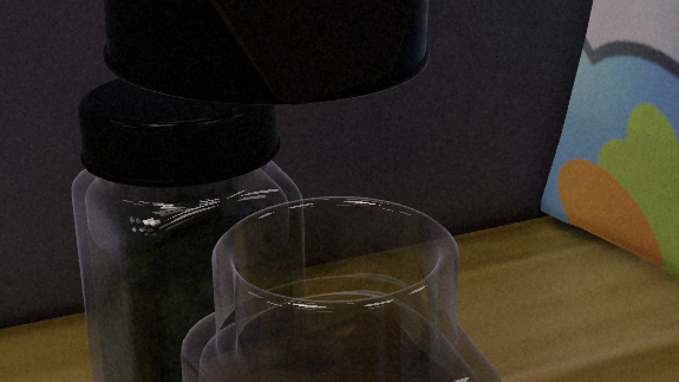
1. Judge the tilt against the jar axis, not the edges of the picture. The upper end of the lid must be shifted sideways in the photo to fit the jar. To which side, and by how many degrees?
Left, 2°
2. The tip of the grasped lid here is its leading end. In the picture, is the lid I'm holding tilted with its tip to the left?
Yes
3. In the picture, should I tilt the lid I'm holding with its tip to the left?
No
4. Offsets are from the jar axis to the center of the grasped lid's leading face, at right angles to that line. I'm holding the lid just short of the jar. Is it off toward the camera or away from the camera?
It's off toward the camera.
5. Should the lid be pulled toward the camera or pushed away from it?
pushed
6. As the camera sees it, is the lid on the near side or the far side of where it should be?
the near side
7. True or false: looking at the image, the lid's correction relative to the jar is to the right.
True
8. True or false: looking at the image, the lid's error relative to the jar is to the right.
False
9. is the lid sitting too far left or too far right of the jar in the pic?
too far left
